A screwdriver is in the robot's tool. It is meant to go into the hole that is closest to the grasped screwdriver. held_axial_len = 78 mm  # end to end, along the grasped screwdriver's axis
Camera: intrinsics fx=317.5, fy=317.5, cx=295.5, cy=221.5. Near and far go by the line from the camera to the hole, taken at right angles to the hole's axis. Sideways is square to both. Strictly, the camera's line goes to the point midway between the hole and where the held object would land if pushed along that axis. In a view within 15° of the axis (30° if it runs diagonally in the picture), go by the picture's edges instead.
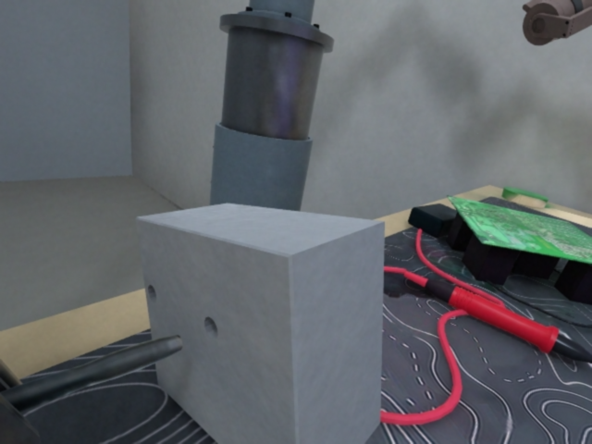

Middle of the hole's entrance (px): (211, 328)
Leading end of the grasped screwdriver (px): (178, 342)
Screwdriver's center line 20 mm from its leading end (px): (110, 366)
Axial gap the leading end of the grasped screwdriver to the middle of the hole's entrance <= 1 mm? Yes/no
No
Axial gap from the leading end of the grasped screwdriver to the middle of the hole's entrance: 10 mm
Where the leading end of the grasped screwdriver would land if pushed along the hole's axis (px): (205, 329)
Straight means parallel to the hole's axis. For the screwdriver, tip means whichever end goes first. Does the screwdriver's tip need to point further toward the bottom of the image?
No
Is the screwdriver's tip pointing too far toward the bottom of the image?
Yes
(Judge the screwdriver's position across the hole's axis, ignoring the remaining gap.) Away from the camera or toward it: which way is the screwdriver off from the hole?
away
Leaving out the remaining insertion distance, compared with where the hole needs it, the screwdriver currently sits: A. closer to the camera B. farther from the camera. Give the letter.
B
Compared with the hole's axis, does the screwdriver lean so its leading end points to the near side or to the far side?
Far side
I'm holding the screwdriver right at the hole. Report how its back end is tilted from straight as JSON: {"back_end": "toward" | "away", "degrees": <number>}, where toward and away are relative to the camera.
{"back_end": "toward", "degrees": 6}
